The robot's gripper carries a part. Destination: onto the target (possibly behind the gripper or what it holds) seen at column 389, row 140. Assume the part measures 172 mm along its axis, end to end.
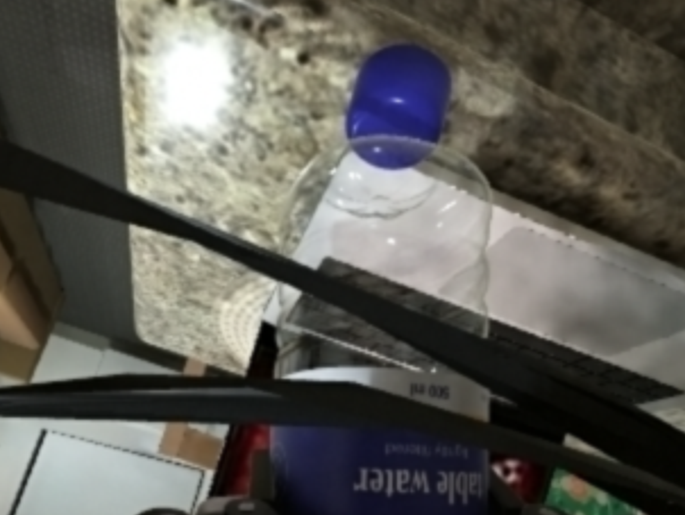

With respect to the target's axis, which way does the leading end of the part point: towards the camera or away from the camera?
towards

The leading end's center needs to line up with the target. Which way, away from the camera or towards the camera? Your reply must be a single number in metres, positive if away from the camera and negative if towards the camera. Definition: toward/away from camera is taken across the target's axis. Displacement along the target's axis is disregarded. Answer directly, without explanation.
-0.0054

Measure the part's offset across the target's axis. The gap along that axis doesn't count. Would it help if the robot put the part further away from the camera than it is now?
No

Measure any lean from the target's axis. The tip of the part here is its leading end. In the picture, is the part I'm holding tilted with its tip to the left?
Yes

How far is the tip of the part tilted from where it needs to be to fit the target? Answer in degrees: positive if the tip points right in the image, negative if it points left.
-12.4°

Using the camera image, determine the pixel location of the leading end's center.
(379, 183)

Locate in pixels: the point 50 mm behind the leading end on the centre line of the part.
(375, 336)

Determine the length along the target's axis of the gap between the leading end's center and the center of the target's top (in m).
0.0118 m

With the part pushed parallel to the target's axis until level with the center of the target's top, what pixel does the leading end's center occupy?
(387, 153)

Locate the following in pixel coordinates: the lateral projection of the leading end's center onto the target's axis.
(381, 171)
